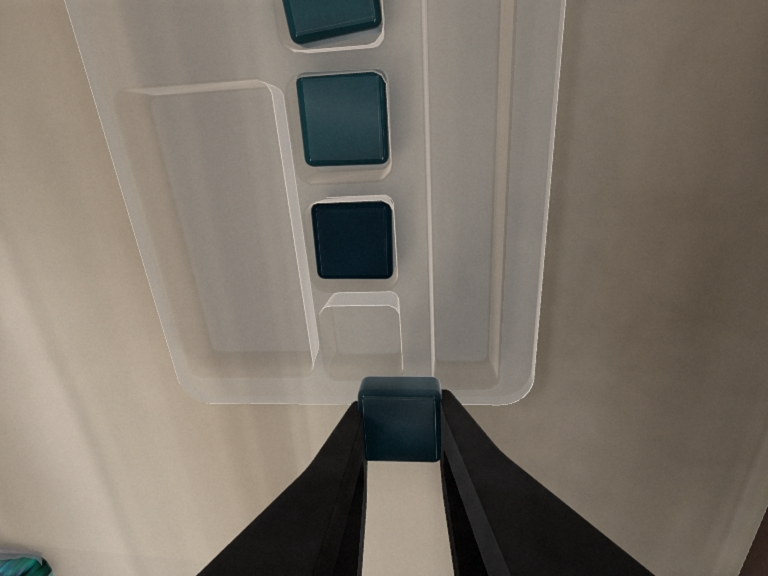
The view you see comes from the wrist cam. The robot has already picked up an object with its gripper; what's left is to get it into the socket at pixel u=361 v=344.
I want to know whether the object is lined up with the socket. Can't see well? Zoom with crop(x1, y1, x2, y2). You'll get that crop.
crop(240, 220, 540, 520)
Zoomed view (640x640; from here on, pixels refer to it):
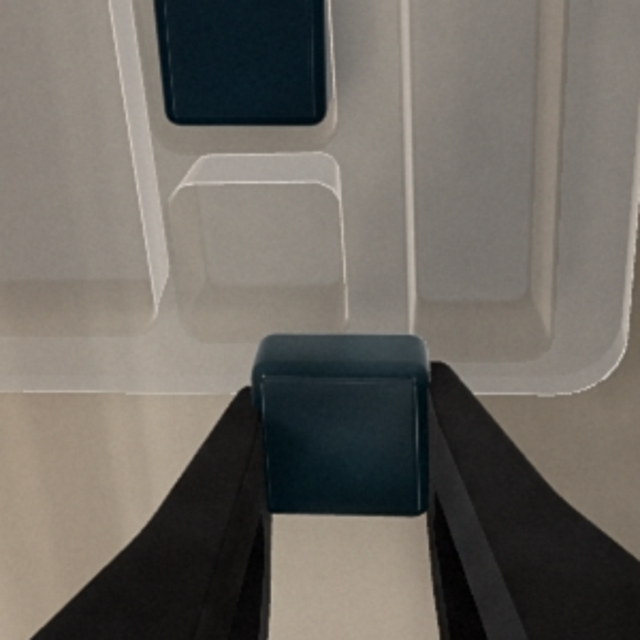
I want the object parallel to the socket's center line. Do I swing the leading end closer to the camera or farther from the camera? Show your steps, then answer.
If it were straight, the object would be seen about 39° from end-on
It's seen about 33° from end-on
Its back end leans 39 - 33 = 6° closer to the camera, so its leading end points farther from the camera
Final answer: Closer
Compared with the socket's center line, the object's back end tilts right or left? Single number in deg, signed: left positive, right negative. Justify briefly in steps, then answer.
Leading end at (345, 400)
10 mm back along its center line: (340, 449)
If it were straight, that would be at (340, 456)
The difference has a component of 1.1 px left
At about 8.78 px/mm, that's 1.1 / 8.78 = 0.1 mm
Its back end leans asin(0.1 / 10) = 1° that way, so its leading end points right
Final answer: 1
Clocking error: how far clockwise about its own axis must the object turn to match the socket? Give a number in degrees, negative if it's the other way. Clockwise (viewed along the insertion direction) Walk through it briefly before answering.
Across its leading end, its midline runs from (264, 399) to (426, 401)
Matched to the socket, that would run from (264, 400) to (426, 400)
So it's rolled about 1° clockwise
Final answer: -1
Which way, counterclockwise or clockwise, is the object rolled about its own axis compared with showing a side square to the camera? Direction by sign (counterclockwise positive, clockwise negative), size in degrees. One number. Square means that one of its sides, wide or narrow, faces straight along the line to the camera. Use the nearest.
6
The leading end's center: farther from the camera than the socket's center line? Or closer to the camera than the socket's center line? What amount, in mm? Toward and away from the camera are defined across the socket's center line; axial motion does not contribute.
Farther, 11.8 mm
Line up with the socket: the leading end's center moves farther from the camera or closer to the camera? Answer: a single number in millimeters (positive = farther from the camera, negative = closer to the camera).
-11.8
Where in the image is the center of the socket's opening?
(258, 266)
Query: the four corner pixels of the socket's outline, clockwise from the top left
(162, 186), (340, 182), (349, 341), (184, 342)
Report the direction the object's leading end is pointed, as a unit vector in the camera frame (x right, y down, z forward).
[0.09, -0.30, 0.95]
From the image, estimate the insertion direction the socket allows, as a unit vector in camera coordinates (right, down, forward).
[0.09, -0.39, 0.92]
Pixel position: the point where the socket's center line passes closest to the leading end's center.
(248, 301)
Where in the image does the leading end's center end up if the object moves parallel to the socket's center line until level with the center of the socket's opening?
(348, 359)
